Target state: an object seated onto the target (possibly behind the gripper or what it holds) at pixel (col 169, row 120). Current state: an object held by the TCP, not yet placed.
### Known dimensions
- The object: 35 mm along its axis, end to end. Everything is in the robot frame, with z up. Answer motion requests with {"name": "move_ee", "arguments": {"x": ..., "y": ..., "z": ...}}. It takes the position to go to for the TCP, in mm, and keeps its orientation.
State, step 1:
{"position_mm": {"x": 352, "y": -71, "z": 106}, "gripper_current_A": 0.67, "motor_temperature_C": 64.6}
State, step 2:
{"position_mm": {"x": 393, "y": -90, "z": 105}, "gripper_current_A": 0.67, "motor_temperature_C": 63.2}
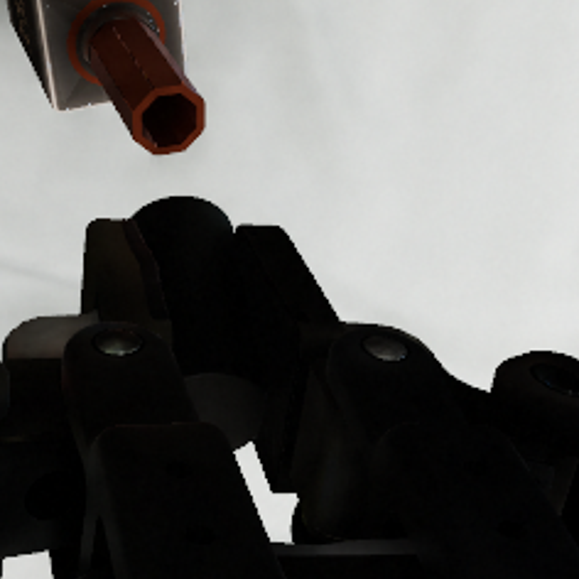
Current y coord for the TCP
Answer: -90 mm

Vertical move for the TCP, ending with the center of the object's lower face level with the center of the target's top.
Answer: {"name": "move_ee", "arguments": {"x": 393, "y": -90, "z": 85}}

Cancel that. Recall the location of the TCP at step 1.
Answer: {"x": 352, "y": -71, "z": 106}

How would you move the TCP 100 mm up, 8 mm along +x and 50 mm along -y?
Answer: {"name": "move_ee", "arguments": {"x": 401, "y": -140, "z": 205}}

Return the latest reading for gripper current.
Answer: 0.67 A
